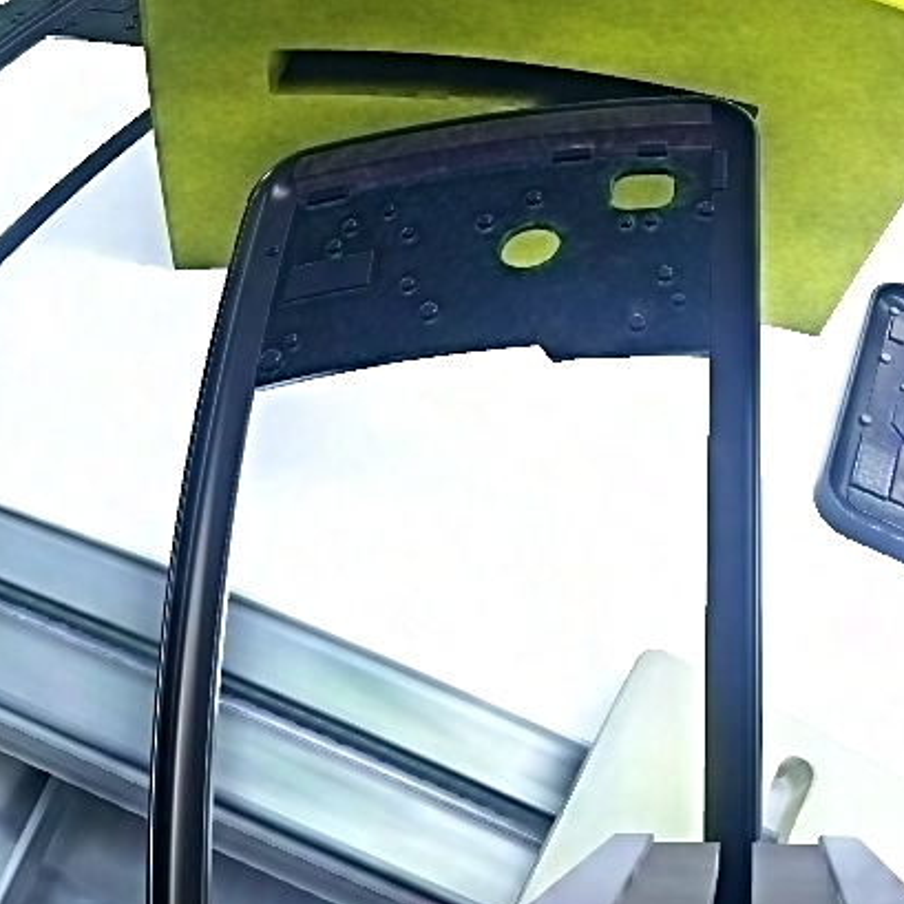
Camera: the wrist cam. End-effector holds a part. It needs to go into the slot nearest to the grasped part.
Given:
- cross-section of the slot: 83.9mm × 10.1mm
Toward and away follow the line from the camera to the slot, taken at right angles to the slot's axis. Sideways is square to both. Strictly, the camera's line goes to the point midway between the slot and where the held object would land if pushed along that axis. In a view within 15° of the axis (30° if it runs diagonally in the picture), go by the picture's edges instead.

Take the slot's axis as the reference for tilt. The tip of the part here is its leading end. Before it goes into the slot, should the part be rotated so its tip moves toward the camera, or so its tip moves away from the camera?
It should be rotated so its tip moves away from the camera.
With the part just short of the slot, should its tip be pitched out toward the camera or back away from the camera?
Back away from the camera
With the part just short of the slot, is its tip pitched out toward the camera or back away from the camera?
Out toward the camera
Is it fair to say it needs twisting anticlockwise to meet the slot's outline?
No
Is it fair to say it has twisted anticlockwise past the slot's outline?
Yes
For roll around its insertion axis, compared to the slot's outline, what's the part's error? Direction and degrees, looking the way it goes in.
Counterclockwise 19°
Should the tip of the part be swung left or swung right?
It should be swung right.
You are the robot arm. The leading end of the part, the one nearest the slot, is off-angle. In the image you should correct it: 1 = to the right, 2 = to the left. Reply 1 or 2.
1
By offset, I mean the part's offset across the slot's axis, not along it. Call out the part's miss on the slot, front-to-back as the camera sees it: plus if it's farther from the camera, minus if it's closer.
-1.8 mm
